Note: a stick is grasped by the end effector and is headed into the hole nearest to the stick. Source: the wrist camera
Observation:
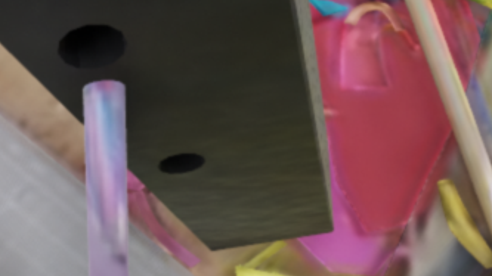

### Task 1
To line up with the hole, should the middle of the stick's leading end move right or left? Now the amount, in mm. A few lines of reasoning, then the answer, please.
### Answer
Leading end at (103, 86), hole at (92, 48)
Gap along the axis ≈ 3.3 mm
Pushed straight in, it lands at (102, 64)
Its miss has a component of 9.7 px right
Scale that way ≈ 7.26 px/mm
Offset = 9.7 / 7.26 = 1.3 mm
Answer: 1.3 mm left
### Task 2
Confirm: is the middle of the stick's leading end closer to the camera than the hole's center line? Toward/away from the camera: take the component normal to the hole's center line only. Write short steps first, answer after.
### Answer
Leading end at (103, 86), hole at (92, 48)
Gap along the axis ≈ 3.3 mm
Pushed straight in, it lands at (102, 64)
Its miss has a component of 16.5 px farther from the camera
Scale that way ≈ 4.51 px/mm
Offset = 16.5 / 4.51 = 3.7 mm
Answer: no
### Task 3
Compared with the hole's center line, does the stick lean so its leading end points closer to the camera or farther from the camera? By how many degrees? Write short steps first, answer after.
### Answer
If it were straight, the stick would be seen about 60° from end-on
It's seen about 71° from end-on
Its rear end leans 71 - 60 = 11° farther from the camera, so its leading end points closer to the camera
Answer: 11° closer
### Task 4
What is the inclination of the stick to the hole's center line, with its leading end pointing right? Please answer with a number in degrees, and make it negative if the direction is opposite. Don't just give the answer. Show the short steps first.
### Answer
Leading end at (103, 86)
20 mm back along its center line: (107, 232)
If it were straight, that would be at (110, 226)
The difference has a component of 2.4 px left
At about 7.03 px/mm, that's 2.4 / 7.03 = 0.3 mm
Its rear end leans asin(0.3 / 20) = 1° that way, so its leading end points right
Answer: 1
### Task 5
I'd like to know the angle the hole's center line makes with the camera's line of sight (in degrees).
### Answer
57
